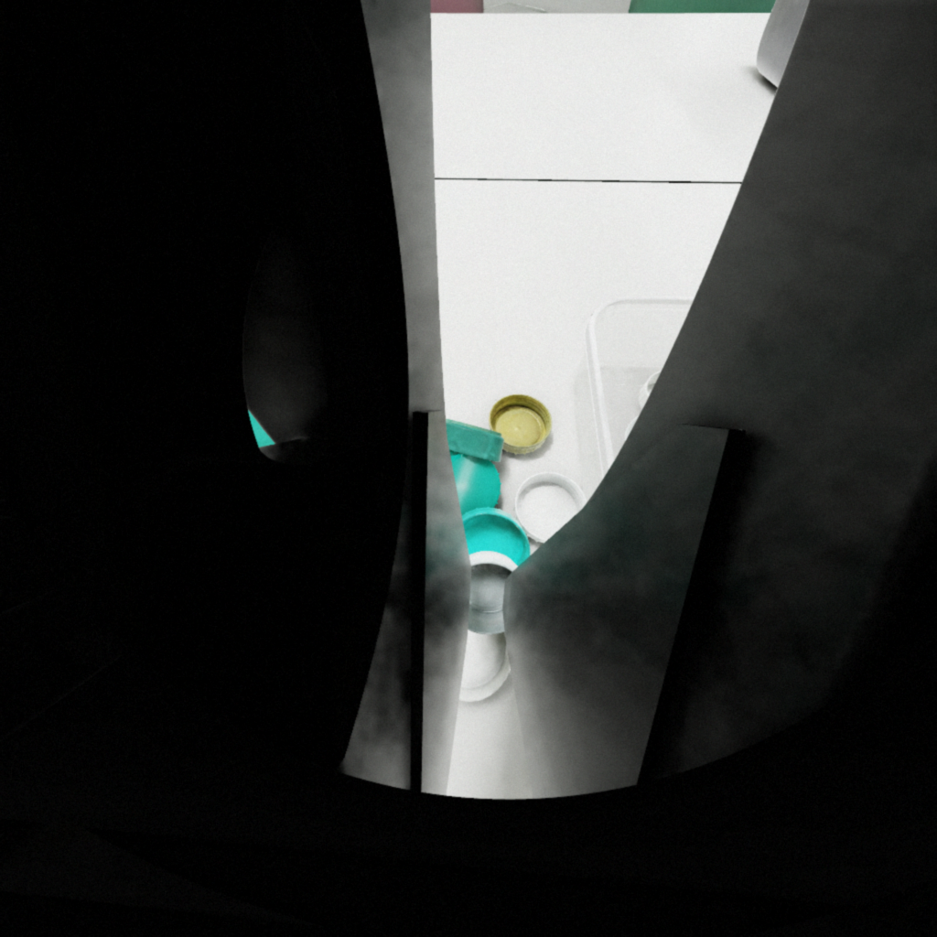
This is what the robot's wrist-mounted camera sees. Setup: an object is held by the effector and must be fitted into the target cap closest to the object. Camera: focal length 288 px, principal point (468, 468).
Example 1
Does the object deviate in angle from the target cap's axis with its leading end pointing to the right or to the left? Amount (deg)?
0°
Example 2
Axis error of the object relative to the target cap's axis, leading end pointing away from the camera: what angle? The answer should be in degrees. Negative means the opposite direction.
0
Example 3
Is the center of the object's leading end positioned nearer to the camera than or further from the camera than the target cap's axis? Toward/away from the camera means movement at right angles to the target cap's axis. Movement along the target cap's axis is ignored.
nearer
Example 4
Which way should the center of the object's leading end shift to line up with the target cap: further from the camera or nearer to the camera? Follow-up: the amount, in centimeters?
further, 0.50 cm
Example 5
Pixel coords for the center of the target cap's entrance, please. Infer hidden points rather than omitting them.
(486, 554)
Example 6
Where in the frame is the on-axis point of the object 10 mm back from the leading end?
(487, 599)
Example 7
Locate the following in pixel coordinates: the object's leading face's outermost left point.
(452, 580)
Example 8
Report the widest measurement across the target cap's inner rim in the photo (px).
82 px
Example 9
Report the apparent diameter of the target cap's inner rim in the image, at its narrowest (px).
75 px
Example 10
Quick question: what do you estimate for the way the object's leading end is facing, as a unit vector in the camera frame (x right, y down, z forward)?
[0.07, -0.21, 0.98]
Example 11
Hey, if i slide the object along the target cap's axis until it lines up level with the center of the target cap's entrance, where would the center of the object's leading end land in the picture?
(487, 544)
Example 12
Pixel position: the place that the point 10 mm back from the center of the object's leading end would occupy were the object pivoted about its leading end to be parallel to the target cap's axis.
(487, 599)
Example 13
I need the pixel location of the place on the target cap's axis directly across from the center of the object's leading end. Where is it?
(486, 593)
